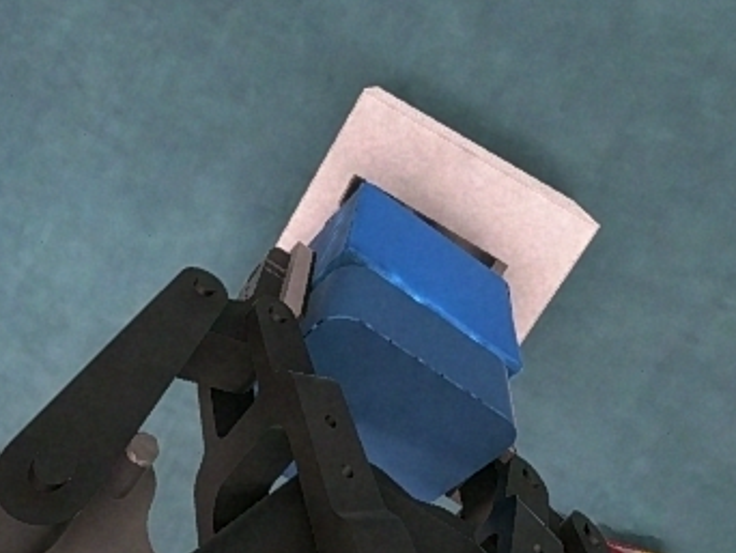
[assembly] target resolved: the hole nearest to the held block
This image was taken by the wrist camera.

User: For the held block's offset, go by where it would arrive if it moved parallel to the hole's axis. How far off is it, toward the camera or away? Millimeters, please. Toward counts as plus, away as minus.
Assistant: +7.9 mm
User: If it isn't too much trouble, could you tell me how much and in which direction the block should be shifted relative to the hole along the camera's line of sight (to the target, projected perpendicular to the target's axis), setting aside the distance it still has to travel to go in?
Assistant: 7.9 mm away from the camera
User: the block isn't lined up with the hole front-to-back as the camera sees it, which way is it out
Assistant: forward, toward the camera
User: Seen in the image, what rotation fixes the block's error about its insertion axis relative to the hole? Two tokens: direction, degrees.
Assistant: anticlockwise 9
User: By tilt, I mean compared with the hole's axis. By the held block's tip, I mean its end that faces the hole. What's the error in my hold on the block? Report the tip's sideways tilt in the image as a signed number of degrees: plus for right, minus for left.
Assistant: -6°
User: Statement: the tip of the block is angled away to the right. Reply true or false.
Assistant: false
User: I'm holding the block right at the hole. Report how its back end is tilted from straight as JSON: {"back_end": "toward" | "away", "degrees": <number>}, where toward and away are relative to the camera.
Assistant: {"back_end": "away", "degrees": 16}
